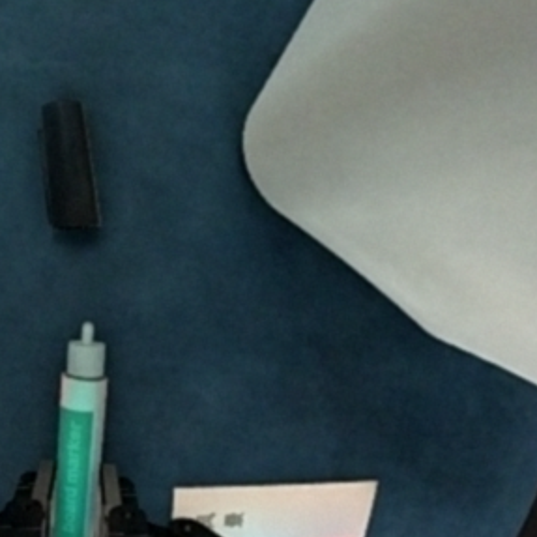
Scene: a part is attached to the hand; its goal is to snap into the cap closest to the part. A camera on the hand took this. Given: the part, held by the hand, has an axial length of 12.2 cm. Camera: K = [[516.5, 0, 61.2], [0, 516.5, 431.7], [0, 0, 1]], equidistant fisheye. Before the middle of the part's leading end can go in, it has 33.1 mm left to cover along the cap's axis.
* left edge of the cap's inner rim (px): (55, 230)
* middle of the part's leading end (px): (88, 322)
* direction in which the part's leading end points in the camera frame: [0.05, -0.94, -0.33]
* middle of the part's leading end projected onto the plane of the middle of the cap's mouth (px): (77, 227)
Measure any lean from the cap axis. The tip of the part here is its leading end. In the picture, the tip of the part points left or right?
right
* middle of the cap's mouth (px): (76, 227)
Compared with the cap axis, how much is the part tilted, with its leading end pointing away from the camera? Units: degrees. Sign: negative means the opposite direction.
2
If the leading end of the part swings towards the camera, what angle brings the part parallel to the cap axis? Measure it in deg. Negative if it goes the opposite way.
2
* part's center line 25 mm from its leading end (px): (83, 391)
